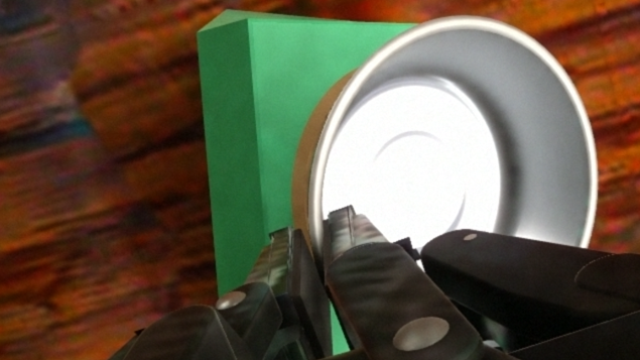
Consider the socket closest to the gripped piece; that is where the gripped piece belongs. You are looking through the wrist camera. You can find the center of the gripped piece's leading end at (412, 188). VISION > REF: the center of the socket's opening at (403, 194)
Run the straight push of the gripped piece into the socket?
No. Tilt the gripped piece's back end 5.6° up in the image and 7.9° farther from the camera, pivoting on its leading end. Shift the gripped piece 1.6 mm down in the image and 25.4 mm farther from the camera. Then slide it straight in.
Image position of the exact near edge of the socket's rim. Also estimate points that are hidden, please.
(303, 194)
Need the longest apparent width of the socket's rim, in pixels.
243
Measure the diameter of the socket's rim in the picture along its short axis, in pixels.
182
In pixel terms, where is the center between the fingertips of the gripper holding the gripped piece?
(326, 260)
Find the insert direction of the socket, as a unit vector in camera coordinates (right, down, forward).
[-0.63, -0.01, 0.78]
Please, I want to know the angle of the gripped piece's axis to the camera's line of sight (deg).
34.6
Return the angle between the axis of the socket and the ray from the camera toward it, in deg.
41.5
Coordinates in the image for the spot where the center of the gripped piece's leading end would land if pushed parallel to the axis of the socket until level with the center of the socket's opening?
(330, 188)
